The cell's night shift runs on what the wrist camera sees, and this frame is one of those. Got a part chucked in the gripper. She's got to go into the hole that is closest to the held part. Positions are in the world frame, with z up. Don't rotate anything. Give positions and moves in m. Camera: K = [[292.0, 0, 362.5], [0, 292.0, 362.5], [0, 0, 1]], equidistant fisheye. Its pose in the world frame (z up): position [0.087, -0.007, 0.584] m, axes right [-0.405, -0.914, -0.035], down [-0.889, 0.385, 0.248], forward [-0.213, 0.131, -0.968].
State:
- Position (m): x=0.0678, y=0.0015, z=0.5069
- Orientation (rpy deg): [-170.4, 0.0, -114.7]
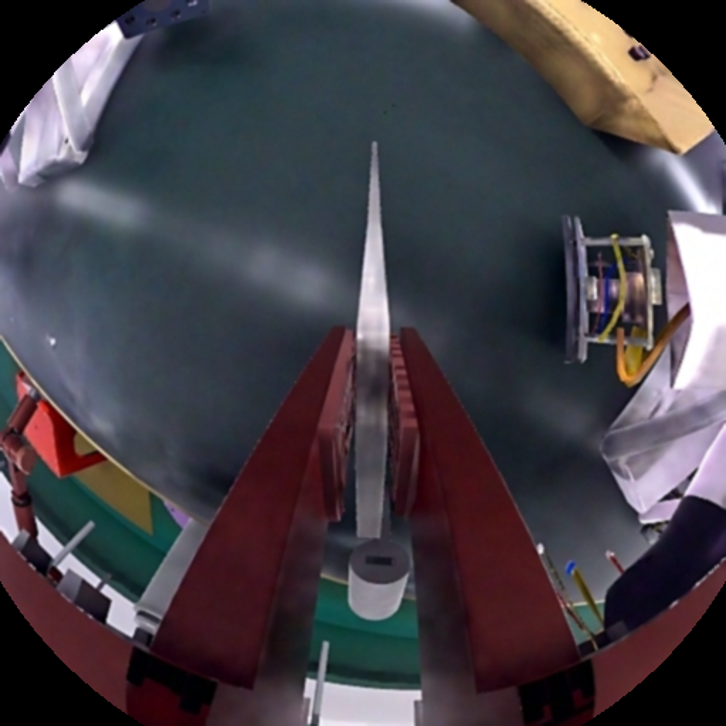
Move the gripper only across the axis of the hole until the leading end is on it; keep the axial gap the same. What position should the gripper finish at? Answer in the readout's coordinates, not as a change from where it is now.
x=0.0654, y=-0.0033, z=0.5095
